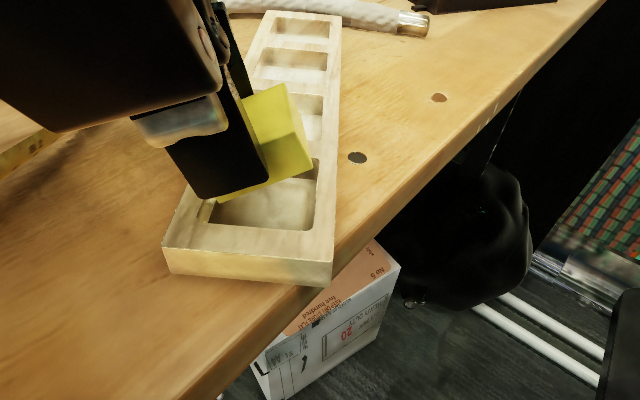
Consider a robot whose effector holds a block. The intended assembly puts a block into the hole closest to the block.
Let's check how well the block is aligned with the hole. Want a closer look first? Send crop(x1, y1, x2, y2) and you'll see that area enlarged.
crop(150, 90, 360, 300)
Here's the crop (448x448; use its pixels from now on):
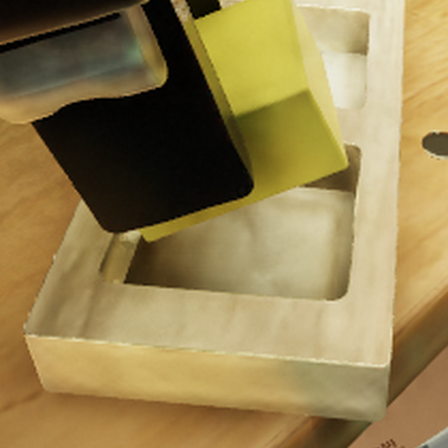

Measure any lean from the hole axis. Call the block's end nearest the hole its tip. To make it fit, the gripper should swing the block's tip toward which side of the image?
Left

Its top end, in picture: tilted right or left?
left

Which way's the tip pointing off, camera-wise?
Away from the camera.

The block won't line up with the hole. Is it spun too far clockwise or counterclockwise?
It's spun 13° too far counterclockwise.

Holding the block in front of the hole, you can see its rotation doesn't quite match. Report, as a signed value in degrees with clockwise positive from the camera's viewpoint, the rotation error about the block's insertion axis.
-13 degrees

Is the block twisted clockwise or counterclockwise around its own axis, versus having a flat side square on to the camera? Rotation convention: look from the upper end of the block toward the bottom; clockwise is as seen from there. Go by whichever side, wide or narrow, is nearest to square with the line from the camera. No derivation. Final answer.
Clockwise

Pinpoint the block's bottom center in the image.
[241, 147]

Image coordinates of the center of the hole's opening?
[242, 206]

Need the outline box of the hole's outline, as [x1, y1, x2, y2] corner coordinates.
[94, 127, 362, 304]

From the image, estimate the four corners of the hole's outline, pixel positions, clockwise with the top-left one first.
[156, 127], [362, 145], [347, 304], [94, 281]

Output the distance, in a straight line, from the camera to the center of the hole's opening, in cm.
14.1 cm

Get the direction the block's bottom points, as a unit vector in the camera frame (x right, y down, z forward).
[0.31, 0.63, 0.71]

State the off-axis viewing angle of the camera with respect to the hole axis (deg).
48°

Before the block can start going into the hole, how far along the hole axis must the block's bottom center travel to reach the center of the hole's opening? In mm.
13.2 mm

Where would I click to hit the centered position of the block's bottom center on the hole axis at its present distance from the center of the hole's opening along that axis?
[239, 145]

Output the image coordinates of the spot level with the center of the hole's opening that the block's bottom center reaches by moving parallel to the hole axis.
[243, 208]
